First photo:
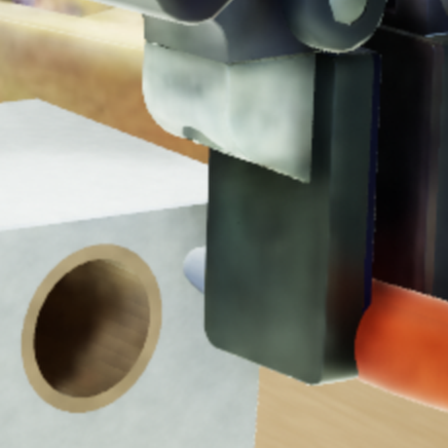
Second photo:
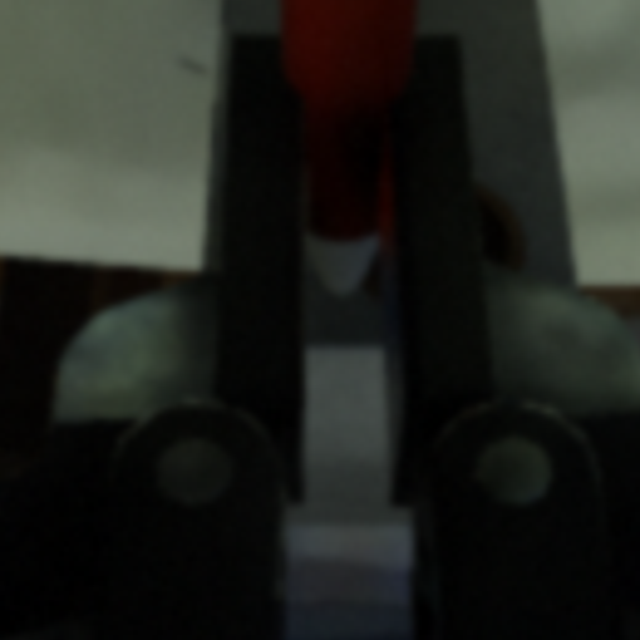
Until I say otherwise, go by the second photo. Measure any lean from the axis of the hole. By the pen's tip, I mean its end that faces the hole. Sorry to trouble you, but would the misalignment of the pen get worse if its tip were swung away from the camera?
Yes
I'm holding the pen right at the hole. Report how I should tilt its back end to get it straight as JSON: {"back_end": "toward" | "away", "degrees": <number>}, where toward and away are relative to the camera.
{"back_end": "away", "degrees": 2}
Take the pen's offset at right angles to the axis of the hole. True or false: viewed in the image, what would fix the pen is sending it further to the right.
True
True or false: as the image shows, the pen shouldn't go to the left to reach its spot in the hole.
True
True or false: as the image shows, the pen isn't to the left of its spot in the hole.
False
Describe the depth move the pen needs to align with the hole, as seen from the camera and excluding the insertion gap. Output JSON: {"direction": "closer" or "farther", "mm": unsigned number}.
{"direction": "farther", "mm": 8.7}
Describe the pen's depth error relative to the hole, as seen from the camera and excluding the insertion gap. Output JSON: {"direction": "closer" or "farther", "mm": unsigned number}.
{"direction": "closer", "mm": 8.7}
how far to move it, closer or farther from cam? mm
farther, 8.7 mm
